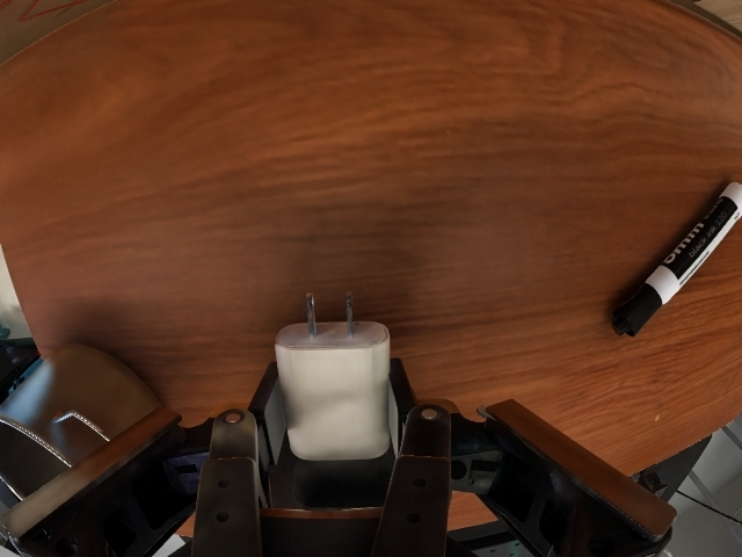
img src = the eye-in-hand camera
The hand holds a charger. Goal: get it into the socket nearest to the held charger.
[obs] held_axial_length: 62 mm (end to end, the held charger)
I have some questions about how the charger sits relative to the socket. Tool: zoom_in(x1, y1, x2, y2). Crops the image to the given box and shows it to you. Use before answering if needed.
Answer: zoom_in(180, 190, 490, 500)
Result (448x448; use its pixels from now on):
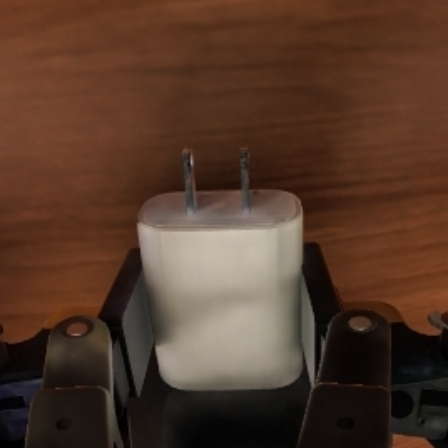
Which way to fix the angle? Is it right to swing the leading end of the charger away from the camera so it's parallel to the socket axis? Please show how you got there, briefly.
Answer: Leading end at (231, 363)
50 mm back along its center line: (218, 195)
If it were straight, that would be at (218, 208)
The difference has a component of 15.0 px away from the camera
At about 2.17 px/mm, that's 15.0 / 2.17 = 6.9 mm
Its back end leans asin(6.9 / 50) = 8° that way, so its leading end points toward the camera
So: Yes
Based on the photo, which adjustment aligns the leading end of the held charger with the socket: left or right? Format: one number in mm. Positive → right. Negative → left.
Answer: 2.0
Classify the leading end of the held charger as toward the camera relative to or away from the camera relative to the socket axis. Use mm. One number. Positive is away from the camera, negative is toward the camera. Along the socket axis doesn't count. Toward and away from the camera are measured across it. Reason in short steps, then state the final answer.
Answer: Leading end at (231, 363), socket at (244, 415)
Gap along the axis ≈ 3.6 mm
Pushed straight in, it lands at (232, 371)
Its miss has a component of 45.2 px away from the camera
Scale that way ≈ 2.79 px/mm
Offset = 45.2 / 2.79 = 16.2 mm
So: 16.2
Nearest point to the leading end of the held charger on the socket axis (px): (243, 407)
